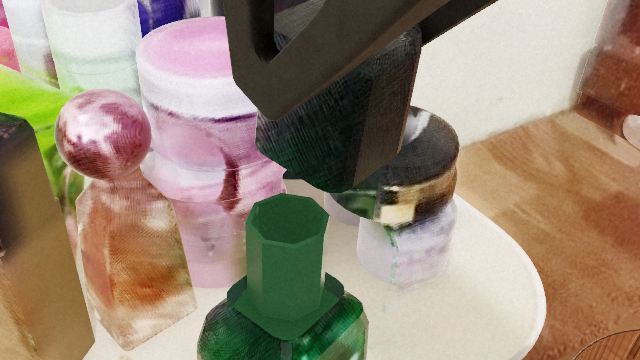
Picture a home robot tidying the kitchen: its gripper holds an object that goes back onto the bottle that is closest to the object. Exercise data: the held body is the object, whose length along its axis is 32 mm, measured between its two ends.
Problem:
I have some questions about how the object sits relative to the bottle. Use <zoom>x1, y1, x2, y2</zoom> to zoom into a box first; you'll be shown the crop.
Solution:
<zoom>120, 10, 470, 360</zoom>
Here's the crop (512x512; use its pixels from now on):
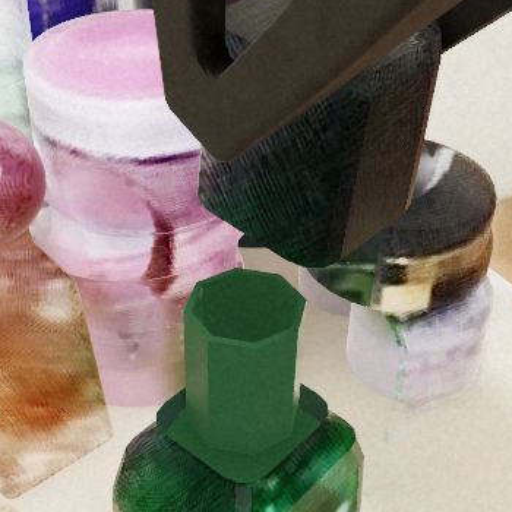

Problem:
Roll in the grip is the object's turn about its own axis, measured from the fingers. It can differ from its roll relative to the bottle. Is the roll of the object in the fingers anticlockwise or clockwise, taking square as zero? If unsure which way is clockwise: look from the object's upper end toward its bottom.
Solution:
Anticlockwise

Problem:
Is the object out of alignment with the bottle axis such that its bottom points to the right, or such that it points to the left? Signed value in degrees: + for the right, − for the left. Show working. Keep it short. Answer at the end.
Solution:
Bottom at (305, 196)
10 mm back along its center line: (312, 147)
If it were straight, that would be at (308, 145)
The difference has a component of 3.7 px to the right
At about 6.14 px/mm, that's 3.7 / 6.14 = 0.6 mm
Its upper end leans asin(0.6 / 10) = 3° that way, so its bottom points to the left
=> -3

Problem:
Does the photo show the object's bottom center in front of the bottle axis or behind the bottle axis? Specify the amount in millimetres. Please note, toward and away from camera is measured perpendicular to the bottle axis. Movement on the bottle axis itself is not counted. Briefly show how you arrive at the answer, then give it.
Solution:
Bottom at (305, 196), bottle at (245, 305)
Gap along the axis ≈ 28.7 mm
Pushed straight on, it lands at (296, 322)
Its miss has a component of 14.7 px toward the viewer
Scale that way ≈ 3.46 px/mm
Offset = 14.7 / 3.46 = 4.2 mm
=> 4.2 mm in front

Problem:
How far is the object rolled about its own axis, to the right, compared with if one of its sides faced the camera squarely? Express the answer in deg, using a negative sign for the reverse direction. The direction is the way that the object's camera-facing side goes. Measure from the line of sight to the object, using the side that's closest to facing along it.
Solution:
-34

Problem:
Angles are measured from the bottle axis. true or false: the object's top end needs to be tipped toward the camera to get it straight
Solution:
false
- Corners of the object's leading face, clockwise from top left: (181, 193), (296, 129), (423, 198), (315, 278)
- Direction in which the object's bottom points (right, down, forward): [-0.11, 0.76, 0.64]
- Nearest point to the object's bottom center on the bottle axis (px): (248, 180)
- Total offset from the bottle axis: 10.6 mm
